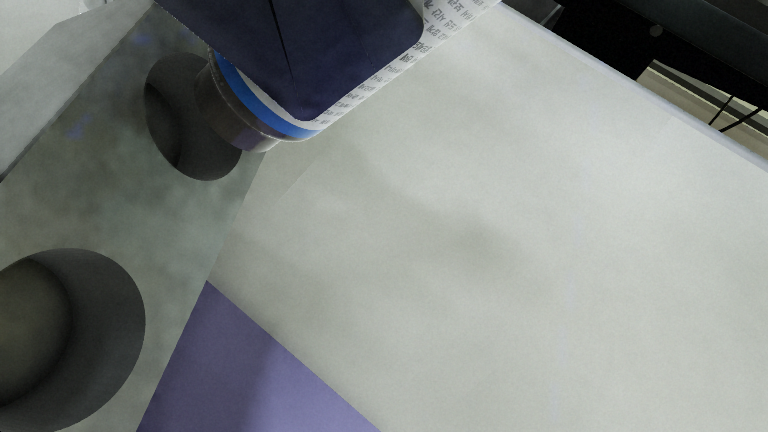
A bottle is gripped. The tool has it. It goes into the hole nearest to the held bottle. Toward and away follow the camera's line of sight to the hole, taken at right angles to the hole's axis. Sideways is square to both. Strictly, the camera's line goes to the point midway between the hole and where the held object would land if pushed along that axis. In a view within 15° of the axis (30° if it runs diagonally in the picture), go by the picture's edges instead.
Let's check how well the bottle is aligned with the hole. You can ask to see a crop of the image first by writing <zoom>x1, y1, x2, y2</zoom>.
<zoom>70, 0, 310, 240</zoom>
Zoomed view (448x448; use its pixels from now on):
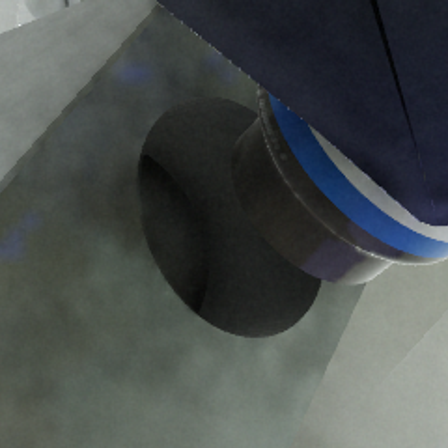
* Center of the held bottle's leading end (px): [315, 204]
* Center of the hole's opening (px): [243, 219]
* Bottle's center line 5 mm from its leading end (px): [345, 177]
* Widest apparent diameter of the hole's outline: 251 px
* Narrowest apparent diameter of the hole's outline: 175 px
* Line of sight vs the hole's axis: 45.8°
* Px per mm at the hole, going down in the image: 9.9
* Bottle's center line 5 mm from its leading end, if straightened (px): [355, 196]
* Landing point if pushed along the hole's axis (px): [243, 219]
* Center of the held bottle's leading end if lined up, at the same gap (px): [315, 204]
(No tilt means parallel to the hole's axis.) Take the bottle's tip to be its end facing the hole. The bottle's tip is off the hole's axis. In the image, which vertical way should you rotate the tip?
Up
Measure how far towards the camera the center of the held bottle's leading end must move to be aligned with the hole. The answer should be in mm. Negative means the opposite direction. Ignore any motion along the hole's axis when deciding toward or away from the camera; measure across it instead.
0.0
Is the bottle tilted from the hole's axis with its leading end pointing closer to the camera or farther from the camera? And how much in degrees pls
2.3° farther
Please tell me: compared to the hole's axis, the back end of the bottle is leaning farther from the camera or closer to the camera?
Closer
